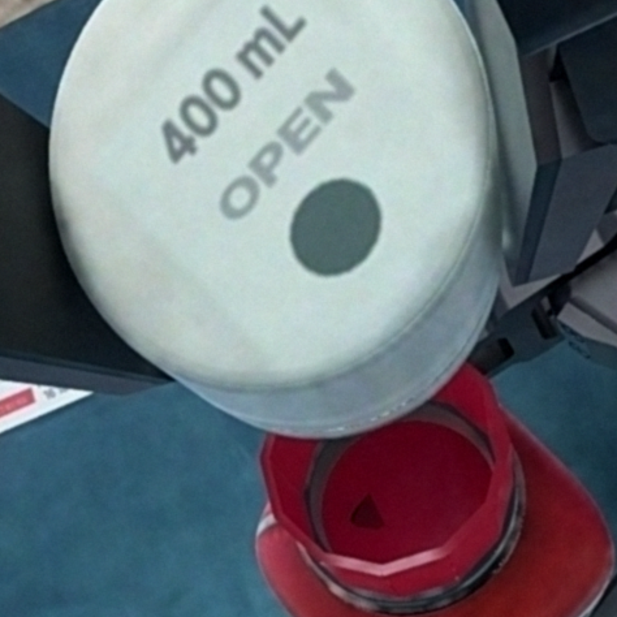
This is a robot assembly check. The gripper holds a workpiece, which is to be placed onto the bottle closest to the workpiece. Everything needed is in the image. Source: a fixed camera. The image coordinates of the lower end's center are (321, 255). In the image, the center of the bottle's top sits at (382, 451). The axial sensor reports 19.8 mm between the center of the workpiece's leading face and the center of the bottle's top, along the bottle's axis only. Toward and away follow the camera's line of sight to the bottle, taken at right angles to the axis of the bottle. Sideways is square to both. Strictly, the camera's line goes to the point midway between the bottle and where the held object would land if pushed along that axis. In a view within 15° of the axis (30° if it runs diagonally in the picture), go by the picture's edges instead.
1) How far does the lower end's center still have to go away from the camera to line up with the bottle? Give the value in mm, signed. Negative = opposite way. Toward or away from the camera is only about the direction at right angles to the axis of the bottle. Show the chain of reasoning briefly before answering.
Lower end at (321, 255), bottle at (382, 451)
Gap along the axis ≈ 19.8 mm
Pushed straight on, it lands at (364, 355)
Its miss has a component of 94.0 px away from the camera
Scale that way ≈ 6.62 px/mm
Offset = 94.0 / 6.62 = 14.2 mm
Final answer: -14.2

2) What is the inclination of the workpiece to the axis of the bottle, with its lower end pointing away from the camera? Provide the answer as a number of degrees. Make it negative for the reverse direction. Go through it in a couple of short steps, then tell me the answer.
If it were straight, the workpiece would be seen about 41° from end-on
It's seen about 31° from end-on
Its top leans 41 - 31 = 10° towards the camera, so its lower end points away from the camera
Final answer: +10
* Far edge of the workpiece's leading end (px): (242, 90)
